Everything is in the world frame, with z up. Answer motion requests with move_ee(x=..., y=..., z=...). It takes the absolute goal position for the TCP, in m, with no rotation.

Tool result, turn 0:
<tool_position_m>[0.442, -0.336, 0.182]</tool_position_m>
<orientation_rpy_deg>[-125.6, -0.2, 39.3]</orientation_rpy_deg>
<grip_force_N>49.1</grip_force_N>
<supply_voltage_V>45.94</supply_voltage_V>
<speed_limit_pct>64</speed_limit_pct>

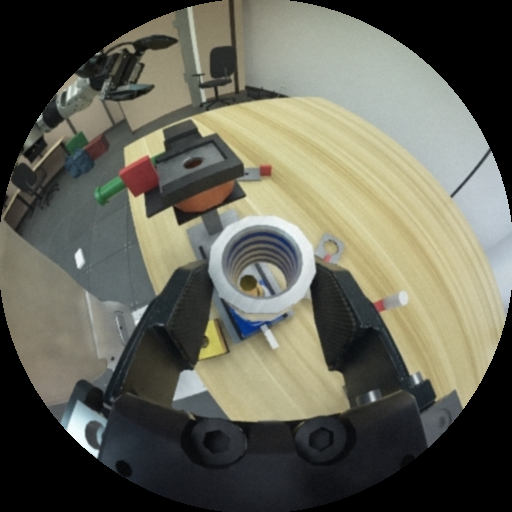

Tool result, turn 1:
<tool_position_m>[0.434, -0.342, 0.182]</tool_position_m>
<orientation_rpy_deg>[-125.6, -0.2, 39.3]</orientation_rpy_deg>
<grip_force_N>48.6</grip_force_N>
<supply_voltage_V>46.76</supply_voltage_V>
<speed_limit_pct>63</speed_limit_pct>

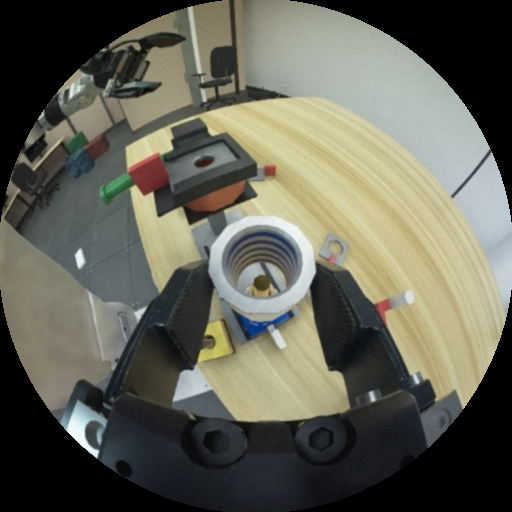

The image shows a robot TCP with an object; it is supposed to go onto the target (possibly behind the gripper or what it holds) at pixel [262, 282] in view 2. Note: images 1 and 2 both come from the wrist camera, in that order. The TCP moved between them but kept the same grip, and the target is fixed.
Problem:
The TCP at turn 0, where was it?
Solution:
[0.442, -0.336, 0.182]
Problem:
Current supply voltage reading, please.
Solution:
46.76 V
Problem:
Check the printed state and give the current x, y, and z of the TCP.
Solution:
[0.434, -0.342, 0.182]
